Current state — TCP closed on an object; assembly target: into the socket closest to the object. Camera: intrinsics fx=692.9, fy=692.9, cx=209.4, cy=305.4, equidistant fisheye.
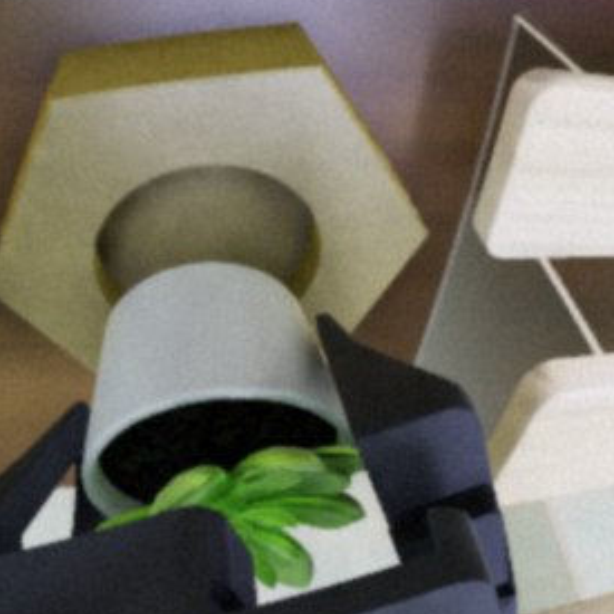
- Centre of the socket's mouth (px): (208,261)
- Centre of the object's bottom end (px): (204,334)
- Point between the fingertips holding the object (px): (204,375)
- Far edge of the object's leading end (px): (213,395)
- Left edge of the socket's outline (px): (95,276)
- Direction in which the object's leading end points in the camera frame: [-0.09, -0.69, 0.72]
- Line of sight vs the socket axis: 41°
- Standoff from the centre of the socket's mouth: 11 mm
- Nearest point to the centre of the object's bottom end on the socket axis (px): (211,286)
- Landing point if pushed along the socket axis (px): (201,309)

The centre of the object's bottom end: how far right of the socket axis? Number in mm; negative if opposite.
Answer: -4

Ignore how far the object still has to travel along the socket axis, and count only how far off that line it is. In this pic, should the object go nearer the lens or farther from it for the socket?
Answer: Nearer

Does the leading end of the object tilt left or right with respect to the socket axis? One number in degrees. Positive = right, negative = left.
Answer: 0

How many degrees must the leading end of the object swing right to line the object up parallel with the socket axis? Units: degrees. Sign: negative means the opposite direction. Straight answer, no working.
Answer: 0

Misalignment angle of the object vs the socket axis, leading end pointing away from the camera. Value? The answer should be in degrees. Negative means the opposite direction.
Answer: 0
